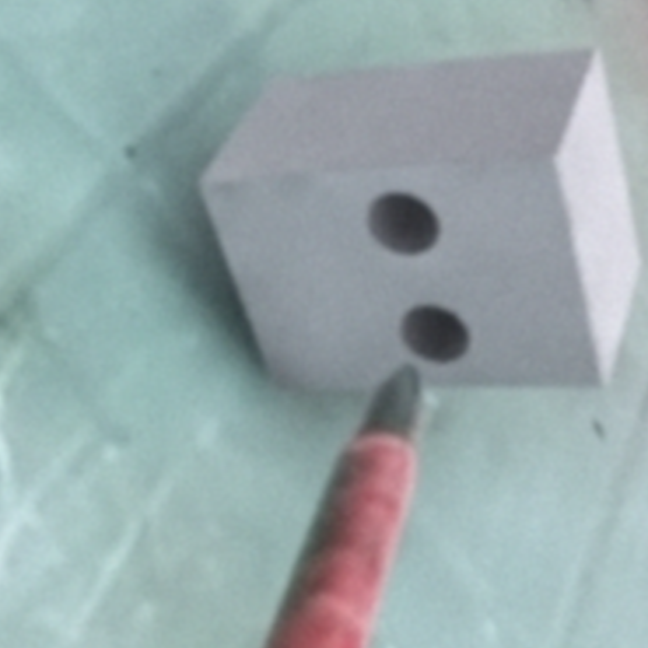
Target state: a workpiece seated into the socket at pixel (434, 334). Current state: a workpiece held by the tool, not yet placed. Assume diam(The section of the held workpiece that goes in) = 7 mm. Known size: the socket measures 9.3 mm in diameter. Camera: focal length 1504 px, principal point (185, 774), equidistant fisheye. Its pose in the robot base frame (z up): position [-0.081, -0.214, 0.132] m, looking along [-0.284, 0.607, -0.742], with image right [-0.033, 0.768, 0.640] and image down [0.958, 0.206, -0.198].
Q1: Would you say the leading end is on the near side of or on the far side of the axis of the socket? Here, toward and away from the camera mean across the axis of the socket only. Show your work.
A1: Leading end at (406, 375), socket at (434, 334)
Gap along the axis ≈ 18.6 mm
Pushed straight in, it lands at (446, 285)
Its miss has a component of 49.6 px to the near side
Scale that way ≈ 6.13 px/mm
Offset = 49.6 / 6.13 = 8.1 mm
Final answer: Near side

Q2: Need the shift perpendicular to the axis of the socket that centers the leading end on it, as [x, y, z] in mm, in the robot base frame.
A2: [2.3, 4.7, -6.3]

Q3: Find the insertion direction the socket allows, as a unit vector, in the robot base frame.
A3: [-0.90, 0.43, 0.00]

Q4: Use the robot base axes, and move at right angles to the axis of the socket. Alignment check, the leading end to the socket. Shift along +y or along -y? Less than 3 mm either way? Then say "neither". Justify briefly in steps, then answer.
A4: Move right ≈ 1.1 mm, along [0.37, 0.77, 0.53]
Move to the far side ≈ 8.1 mm, along [0.23, 0.48, -0.85]
y: 1.1 × 0.77 + 8.1 × 0.48 = 4.7 mm
Final answer: +y

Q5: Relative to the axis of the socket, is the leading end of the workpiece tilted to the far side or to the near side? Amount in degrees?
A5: Far side, 14°

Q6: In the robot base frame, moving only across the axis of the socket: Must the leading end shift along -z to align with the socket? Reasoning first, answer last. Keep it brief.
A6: Move right ≈ 1.1 mm, along [0.37, 0.77, 0.53]
Move to the far side ≈ 8.1 mm, along [0.23, 0.48, -0.85]
z: 1.1 × 0.53 + 8.1 × -0.85 = -6.3 mm
Final answer: Yes

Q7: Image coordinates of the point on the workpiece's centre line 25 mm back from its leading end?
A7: (370, 481)

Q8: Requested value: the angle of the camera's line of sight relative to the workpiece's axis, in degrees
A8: 27°

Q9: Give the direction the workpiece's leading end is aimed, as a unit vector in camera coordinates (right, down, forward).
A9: [0.27, -0.65, 0.72]

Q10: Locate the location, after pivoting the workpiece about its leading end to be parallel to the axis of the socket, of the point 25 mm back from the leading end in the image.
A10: (342, 520)
